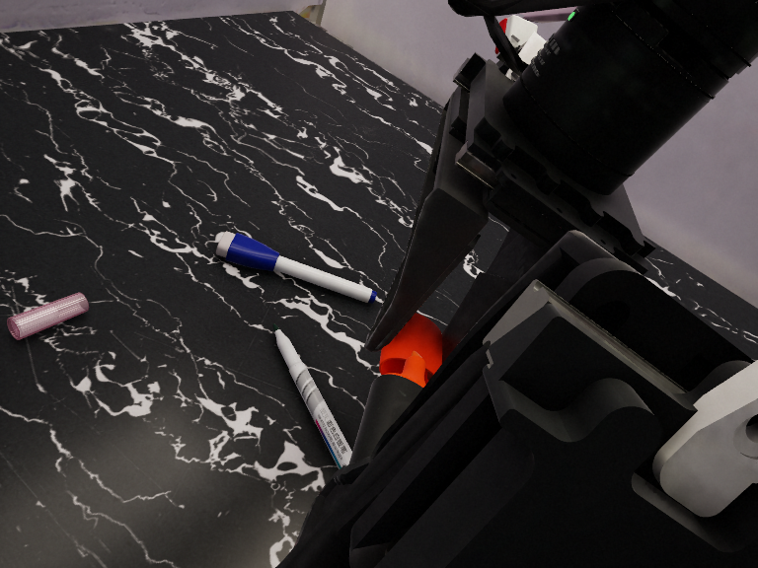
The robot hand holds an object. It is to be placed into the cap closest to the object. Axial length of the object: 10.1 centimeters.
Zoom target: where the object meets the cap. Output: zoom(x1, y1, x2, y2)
zoom(340, 270, 520, 450)
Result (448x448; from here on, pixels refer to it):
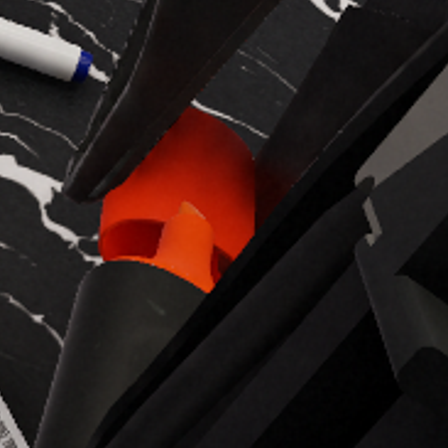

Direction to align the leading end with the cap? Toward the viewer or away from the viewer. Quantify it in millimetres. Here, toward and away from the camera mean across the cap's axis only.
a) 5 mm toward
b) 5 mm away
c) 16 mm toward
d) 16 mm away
d

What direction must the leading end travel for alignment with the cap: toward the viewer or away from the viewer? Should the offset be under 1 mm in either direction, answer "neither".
away

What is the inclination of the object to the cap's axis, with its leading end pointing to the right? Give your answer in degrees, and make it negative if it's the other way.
3

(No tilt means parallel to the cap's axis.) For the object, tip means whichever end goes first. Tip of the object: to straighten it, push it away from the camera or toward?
Toward
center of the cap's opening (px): (174, 268)
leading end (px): (193, 208)
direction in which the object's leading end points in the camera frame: [0.18, -0.50, 0.85]
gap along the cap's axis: 3 mm
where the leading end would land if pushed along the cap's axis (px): (195, 195)
